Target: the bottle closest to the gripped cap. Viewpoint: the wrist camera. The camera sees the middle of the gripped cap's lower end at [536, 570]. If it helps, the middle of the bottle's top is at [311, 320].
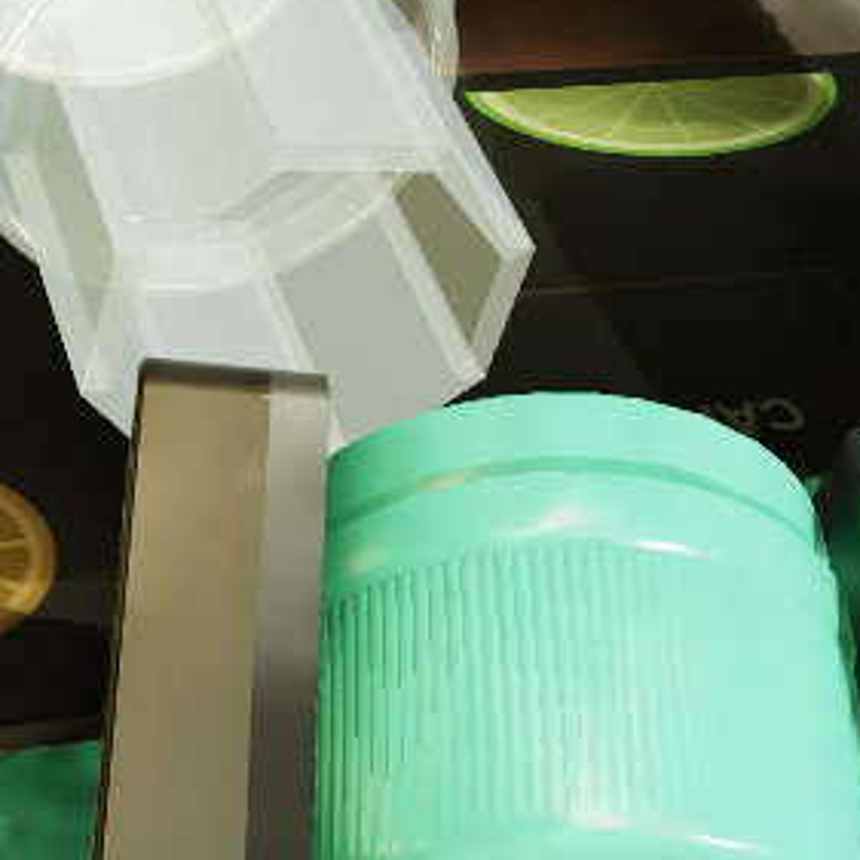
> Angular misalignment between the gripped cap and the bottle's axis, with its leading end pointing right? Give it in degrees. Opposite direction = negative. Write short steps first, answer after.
Leading end at [536, 570]
10 mm back along its center line: [553, 779]
If it were straight, that would be at [627, 758]
The difference has a component of 75.6 px left
At about 25.14 px/mm, that's 75.6 / 25.14 = 3.0 mm
Its rear end leans asin(3.0 / 10) = 17° that way, so its leading end points right
So: 17
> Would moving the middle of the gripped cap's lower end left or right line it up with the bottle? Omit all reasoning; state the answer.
left
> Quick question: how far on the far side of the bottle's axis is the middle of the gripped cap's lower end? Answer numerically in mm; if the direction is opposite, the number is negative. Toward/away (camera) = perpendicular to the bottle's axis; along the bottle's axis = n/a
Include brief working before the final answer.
Leading end at [536, 570], bottle at [311, 320]
Gap along the axis ≈ 9.7 mm
Pushed straight on, it lands at [459, 412]
Its miss has a component of 145.7 px away from the camera
Scale that way ≈ 14.9 px/mm
Offset = 145.7 / 14.9 = 9.8 mm
So: 9.8
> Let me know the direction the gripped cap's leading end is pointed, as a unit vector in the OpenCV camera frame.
[-0.05, -0.72, 0.69]
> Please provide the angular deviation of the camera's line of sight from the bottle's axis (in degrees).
47°
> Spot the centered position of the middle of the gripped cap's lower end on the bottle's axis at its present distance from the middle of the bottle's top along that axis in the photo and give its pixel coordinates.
[383, 484]
